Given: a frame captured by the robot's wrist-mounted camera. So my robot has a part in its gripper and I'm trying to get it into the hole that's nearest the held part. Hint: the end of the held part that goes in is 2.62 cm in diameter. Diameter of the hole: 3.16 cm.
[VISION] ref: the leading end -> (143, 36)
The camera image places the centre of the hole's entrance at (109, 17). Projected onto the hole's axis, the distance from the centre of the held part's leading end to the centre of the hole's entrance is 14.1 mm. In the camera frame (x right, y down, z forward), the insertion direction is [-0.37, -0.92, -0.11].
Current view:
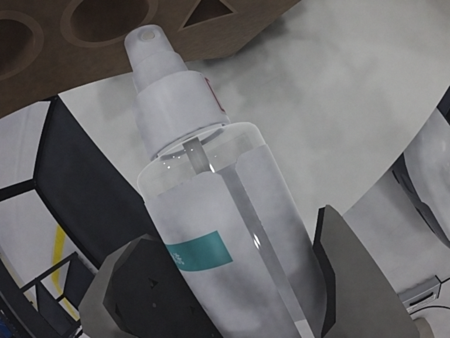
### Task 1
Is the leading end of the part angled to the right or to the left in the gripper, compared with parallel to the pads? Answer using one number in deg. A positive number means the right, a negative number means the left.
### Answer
-3

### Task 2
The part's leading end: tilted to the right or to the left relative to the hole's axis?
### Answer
left

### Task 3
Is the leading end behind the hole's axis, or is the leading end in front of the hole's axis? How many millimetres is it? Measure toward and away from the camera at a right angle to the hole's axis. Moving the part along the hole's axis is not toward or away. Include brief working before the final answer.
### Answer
Leading end at (143, 36), hole at (109, 17)
Gap along the axis ≈ 14.1 mm
Pushed straight in, it lands at (134, 11)
Its miss has a component of 2.6 px away from the viewer
Scale that way ≈ 1.55 px/mm
Offset = 2.6 / 1.55 = 1.7 mm
So: behind, 1.7 mm

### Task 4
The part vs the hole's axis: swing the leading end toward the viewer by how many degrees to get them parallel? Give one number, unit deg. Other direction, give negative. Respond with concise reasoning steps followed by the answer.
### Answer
If it were straight, the part would be seen about 56° from end-on
It's seen about 48° from end-on
Its back end leans 56 - 48 = 8° toward the viewer, so its leading end points away from the viewer
So: 8
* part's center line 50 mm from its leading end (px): (198, 159)
